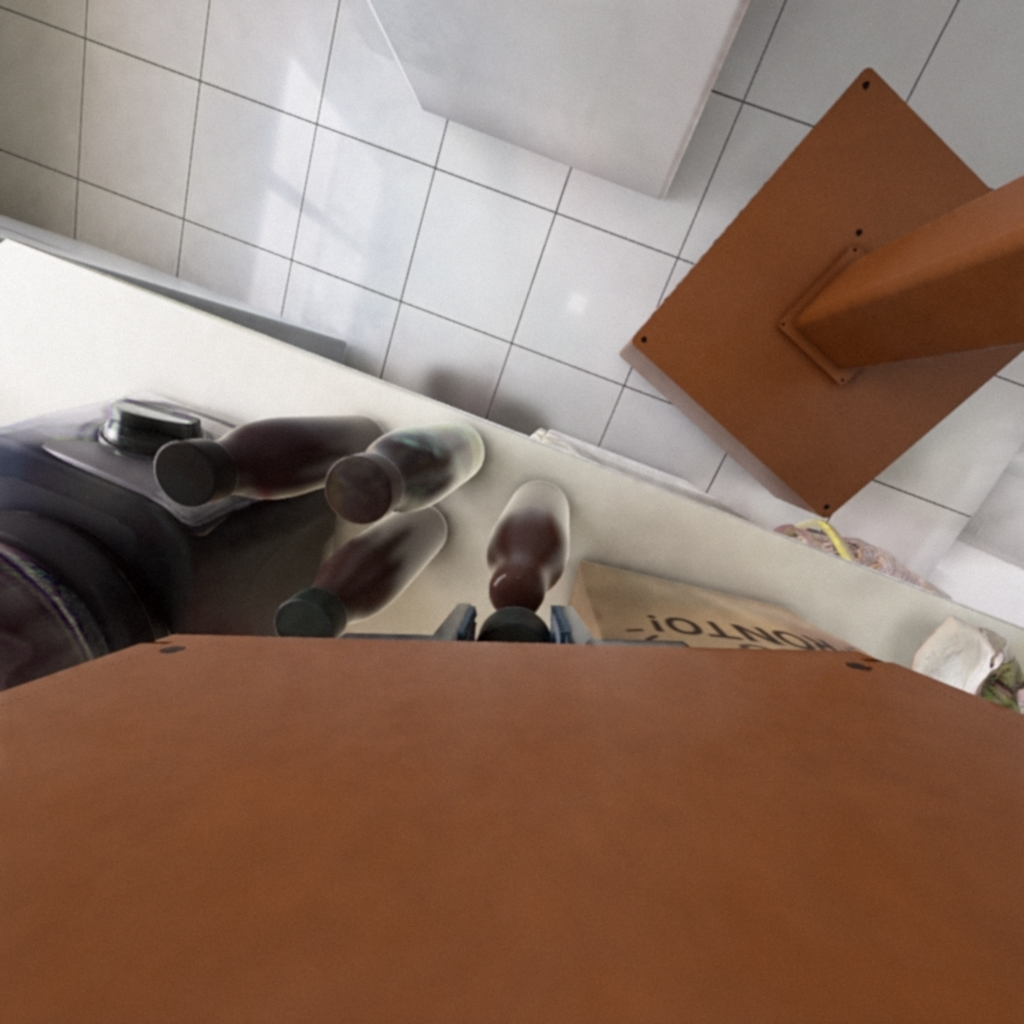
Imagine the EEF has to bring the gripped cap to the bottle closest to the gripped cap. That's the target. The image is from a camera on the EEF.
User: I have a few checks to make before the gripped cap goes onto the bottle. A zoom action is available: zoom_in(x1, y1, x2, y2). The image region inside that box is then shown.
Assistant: zoom_in(440, 570, 590, 720)
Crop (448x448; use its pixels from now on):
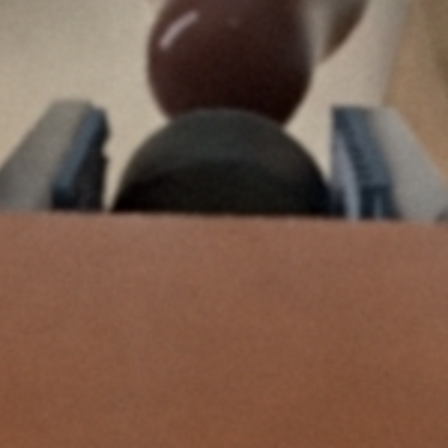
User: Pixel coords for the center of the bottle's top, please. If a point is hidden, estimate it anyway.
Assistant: (223, 83)
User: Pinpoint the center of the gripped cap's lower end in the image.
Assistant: (224, 209)
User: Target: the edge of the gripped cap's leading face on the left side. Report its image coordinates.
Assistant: (118, 182)
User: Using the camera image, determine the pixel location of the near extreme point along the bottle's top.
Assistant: (238, 20)
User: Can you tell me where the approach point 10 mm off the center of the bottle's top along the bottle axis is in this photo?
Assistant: (215, 114)
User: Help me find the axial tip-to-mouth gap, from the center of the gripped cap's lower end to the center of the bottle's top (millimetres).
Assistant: 15 mm
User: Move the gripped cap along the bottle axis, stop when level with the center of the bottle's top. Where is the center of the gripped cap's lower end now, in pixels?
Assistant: (235, 158)
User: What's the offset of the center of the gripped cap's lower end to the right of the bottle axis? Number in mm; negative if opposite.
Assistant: 4
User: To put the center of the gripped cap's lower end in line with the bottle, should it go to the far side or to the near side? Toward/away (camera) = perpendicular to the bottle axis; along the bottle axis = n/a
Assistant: near side
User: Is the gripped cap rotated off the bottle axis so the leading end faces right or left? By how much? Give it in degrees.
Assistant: left, 1°
